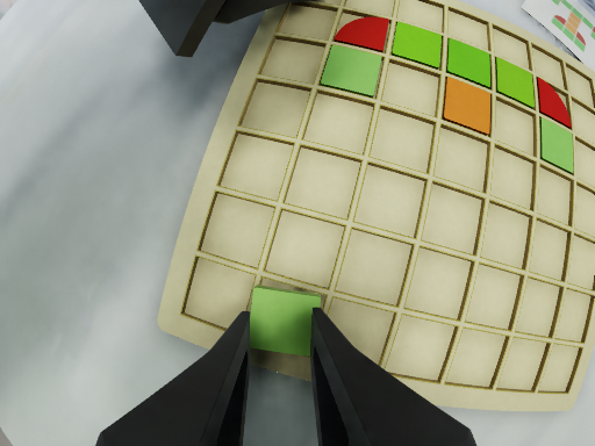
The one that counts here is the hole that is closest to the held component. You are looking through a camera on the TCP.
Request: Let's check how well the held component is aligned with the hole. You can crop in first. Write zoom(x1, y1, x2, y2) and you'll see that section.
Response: zoom(230, 230, 380, 380)
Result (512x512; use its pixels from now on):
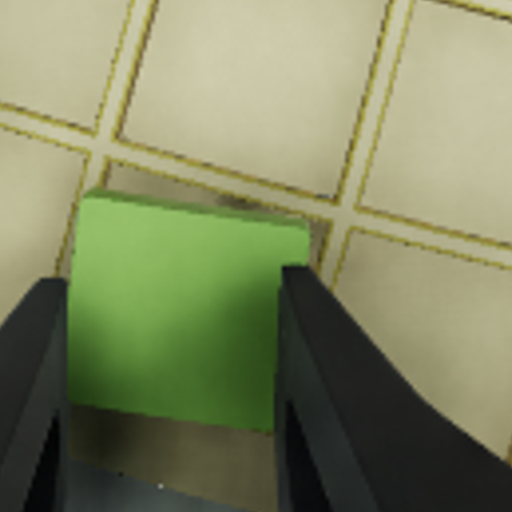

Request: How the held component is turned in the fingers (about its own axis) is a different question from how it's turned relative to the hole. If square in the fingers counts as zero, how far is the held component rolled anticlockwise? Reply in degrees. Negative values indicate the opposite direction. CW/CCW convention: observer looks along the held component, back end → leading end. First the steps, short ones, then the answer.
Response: Across its leading end, its midline runs from [72, 289] to [292, 322]
Square in the fingers, that would run from [71, 301] to [294, 310]
So it's rolled about 7° clockwise
=> -7

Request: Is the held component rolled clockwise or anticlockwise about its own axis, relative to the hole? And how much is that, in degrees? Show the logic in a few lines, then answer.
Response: Across its leading end, its midline runs from [72, 289] to [292, 322]
Matched to the hole, that would run from [74, 277] to [289, 334]
So it's rolled about 7° anticlockwise
=> Anticlockwise, 7 degrees

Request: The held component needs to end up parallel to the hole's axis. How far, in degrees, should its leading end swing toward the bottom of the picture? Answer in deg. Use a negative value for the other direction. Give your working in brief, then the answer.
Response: Leading end at [182, 307]
10 mm back along its center line: [177, 342]
If it were straight, that would be at [172, 324]
The difference has a component of 19.0 px toward the bottom of the picture
At about 9.37 px/mm, that's 19.0 / 9.37 = 2.0 mm
Its back end leans asin(2.0 / 10) = 12° that way, so its leading end points toward the top of the picture
=> +12
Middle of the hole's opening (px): [188, 298]
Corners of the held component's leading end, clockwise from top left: [84, 184], [311, 218], [274, 418], [61, 386]
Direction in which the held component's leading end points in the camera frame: [0.01, -0.07, 1.00]
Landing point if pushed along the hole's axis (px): [186, 300]
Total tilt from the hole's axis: 12 degrees
